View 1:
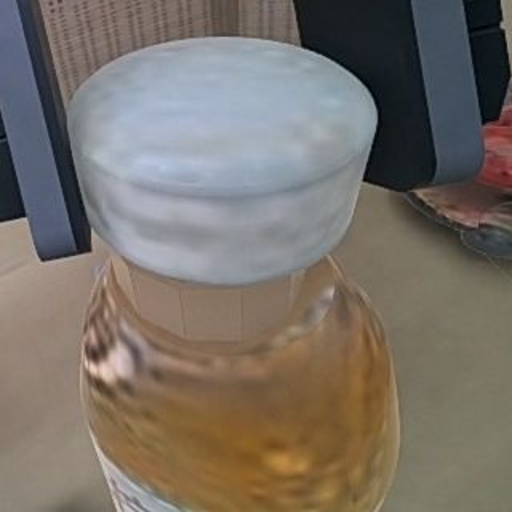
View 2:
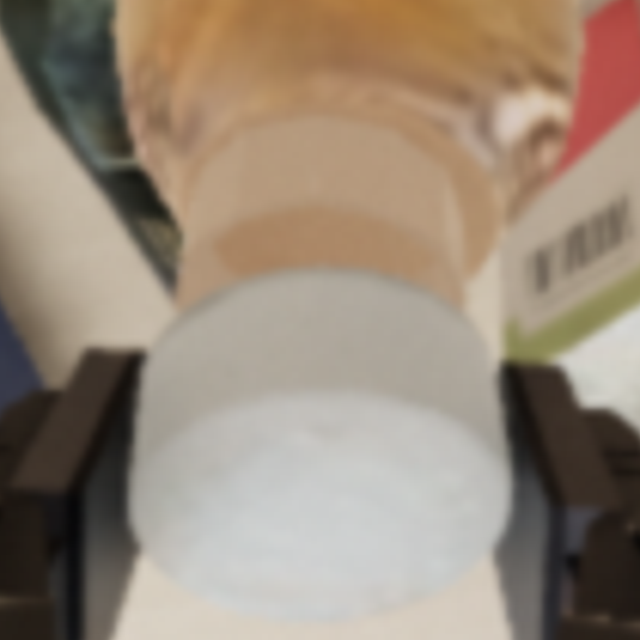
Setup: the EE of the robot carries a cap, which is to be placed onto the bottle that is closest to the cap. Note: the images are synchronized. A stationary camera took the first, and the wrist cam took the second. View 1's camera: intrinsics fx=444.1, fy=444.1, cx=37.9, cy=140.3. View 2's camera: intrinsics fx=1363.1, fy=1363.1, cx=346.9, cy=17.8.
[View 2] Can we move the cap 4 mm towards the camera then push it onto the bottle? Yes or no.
No. Tilt the cap's rear end 5 degrees left, pivoting on its leading end. Then make that move, and push it straight on.
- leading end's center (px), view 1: (202, 184)
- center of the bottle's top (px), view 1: (197, 209)
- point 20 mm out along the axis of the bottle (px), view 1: (187, 114)
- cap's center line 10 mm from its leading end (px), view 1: (203, 132)
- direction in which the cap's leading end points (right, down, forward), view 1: [0.19, 0.81, 0.55]
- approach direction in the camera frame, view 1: [0.27, 0.80, 0.53]
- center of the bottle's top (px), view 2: (319, 304)
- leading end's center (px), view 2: (317, 386)
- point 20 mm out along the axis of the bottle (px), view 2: (307, 451)
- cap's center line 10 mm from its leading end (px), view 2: (320, 463)
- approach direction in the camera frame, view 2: [0.04, -0.58, 0.81]
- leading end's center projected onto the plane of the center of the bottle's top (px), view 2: (322, 325)
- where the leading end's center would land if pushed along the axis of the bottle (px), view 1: (206, 223)

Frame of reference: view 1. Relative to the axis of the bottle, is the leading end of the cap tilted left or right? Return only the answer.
left
